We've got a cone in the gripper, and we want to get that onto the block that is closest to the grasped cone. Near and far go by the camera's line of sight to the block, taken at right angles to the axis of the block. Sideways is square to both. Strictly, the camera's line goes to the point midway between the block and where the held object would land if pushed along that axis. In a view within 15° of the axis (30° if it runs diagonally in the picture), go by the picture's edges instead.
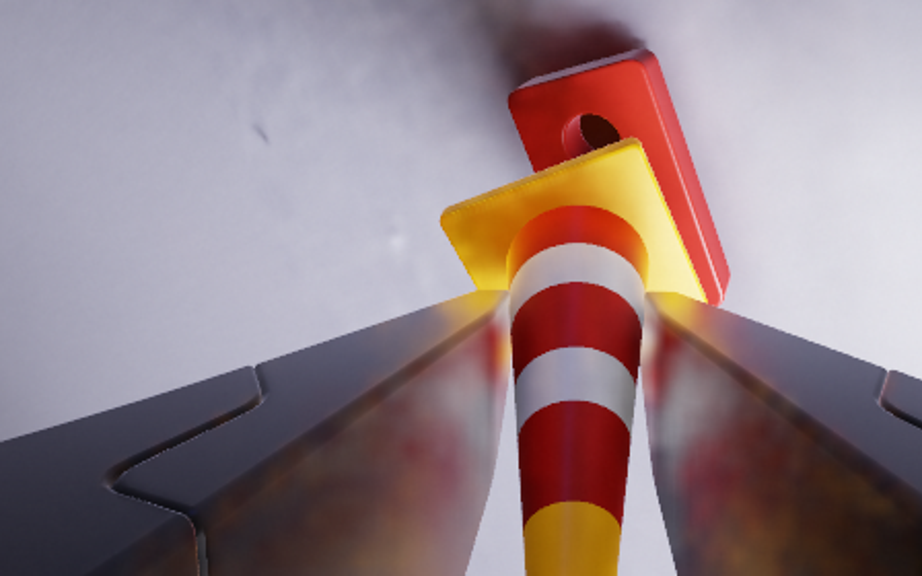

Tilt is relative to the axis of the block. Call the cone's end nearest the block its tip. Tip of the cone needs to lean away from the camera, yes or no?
No
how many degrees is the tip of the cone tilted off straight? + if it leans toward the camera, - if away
-11.9°
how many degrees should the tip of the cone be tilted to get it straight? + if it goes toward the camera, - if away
+11.9°
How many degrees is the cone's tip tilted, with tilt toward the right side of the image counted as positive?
-19.3°
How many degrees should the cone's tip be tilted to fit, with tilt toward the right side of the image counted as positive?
19.3°
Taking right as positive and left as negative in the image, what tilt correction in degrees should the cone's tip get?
19.3°
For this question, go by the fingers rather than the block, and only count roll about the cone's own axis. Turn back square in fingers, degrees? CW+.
+23.9°
